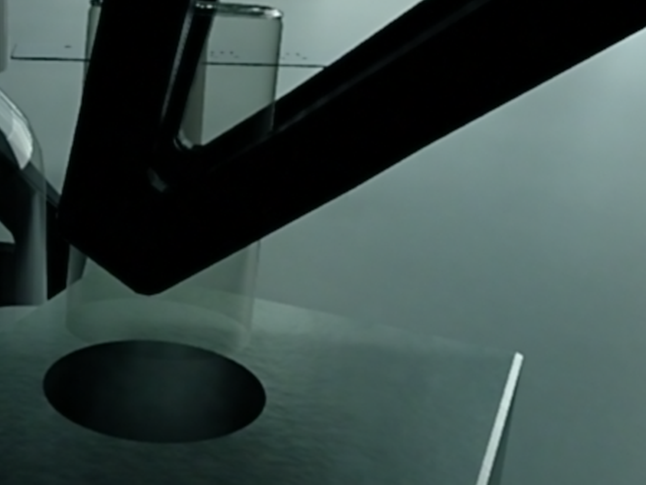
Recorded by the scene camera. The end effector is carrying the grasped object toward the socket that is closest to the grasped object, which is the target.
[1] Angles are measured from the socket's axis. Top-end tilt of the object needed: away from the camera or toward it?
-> The top end needs tilting 5° toward the camera.
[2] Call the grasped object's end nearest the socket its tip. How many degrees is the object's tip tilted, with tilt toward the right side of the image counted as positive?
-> -2°
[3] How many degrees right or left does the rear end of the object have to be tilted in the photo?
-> 2° left.
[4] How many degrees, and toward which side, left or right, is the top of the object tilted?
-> 2 degrees, right
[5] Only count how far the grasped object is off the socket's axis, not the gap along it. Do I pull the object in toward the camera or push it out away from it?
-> Pull it in toward the camera, 8 mm.
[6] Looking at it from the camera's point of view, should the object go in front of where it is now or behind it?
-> front
